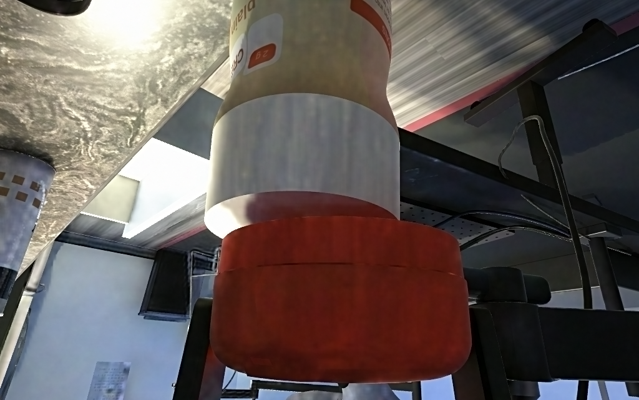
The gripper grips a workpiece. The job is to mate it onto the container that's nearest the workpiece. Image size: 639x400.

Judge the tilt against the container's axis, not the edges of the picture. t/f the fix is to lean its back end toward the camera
true
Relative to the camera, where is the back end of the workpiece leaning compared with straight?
Away from the camera
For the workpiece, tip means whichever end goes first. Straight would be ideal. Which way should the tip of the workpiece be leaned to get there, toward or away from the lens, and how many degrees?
Away from the lens, 4°
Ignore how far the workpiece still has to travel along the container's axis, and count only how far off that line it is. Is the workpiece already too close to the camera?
Yes
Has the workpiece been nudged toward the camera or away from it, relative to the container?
Toward it
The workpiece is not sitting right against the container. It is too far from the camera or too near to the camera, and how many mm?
Too near to the camera, by 6.2 mm.
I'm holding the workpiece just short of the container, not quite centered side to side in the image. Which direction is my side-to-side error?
Rightward.
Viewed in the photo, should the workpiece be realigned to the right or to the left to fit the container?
Left
